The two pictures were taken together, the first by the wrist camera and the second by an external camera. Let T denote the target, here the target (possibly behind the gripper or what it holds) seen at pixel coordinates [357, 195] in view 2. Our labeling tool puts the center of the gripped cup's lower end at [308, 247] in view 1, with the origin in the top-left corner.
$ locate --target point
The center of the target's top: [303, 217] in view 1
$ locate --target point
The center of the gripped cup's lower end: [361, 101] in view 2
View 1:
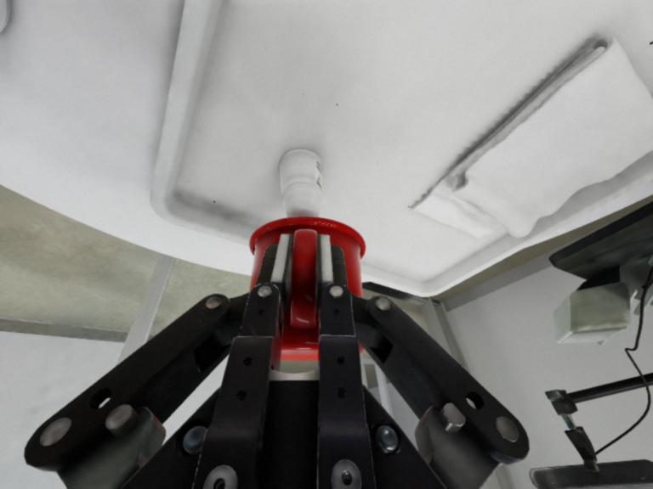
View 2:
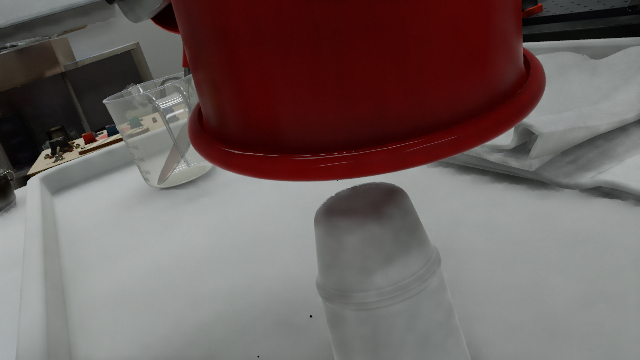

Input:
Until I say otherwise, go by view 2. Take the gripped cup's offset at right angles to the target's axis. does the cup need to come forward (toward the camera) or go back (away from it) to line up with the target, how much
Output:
back, 1 mm

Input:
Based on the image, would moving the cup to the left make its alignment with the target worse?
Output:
No

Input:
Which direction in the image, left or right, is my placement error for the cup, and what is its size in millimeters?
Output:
Right, 8 mm

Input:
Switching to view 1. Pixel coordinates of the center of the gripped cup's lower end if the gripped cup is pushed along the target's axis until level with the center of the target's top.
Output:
[307, 223]

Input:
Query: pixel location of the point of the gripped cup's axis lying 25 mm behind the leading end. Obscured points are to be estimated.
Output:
[307, 276]

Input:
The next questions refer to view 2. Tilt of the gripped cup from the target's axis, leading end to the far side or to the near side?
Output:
far side

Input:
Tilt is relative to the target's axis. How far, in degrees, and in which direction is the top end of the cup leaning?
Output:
6° to the right

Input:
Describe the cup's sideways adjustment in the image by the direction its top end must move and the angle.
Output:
Left, 6°

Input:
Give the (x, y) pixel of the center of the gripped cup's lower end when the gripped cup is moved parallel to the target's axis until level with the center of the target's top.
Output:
[384, 190]

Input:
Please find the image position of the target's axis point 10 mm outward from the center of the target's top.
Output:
[348, 163]

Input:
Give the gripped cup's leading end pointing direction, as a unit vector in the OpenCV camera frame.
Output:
[0.17, 0.87, 0.46]

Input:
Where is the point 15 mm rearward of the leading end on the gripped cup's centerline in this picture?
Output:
[352, 46]

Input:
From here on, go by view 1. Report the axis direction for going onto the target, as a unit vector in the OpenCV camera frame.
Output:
[-0.08, -0.78, 0.62]

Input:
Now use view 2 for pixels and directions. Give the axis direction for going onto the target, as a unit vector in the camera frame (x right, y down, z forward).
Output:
[0.27, 0.91, 0.32]

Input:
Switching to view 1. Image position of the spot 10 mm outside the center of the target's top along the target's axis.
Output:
[303, 226]
